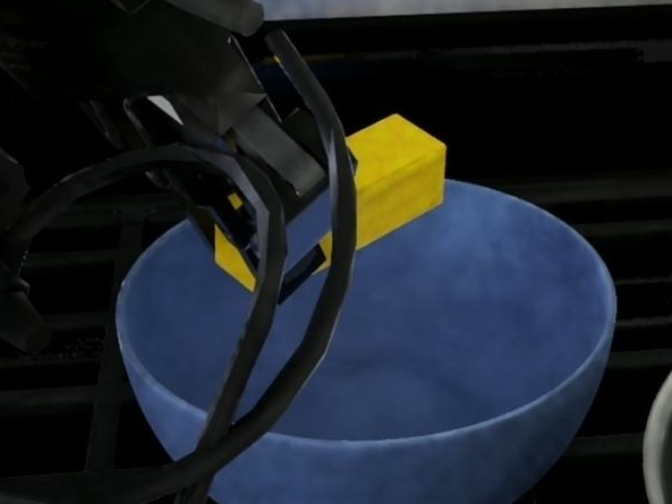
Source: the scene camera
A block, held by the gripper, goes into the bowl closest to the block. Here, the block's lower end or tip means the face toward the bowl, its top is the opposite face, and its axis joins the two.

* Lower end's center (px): (332,232)
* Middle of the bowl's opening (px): (368,291)
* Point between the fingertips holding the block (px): (265,255)
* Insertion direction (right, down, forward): [-0.01, 0.91, 0.42]
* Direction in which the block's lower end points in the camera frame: [-0.05, 0.84, 0.53]
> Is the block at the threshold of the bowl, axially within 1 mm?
No
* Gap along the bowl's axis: 18 mm
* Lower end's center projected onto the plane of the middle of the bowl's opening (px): (334,277)
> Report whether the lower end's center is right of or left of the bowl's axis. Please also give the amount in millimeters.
12 mm left
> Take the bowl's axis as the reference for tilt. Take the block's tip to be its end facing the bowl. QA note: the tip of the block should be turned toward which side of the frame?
Right
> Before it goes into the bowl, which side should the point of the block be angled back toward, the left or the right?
It should be angled back toward the right.
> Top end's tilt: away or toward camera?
toward
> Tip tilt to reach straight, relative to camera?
8° toward the camera.
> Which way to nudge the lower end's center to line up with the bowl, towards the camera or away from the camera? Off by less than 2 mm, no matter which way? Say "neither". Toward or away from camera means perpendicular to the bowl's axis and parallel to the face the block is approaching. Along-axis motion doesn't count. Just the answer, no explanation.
Towards
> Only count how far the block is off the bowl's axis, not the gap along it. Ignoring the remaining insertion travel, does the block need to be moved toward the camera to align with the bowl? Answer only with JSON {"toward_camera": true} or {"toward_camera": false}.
{"toward_camera": true}
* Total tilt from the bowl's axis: 8°
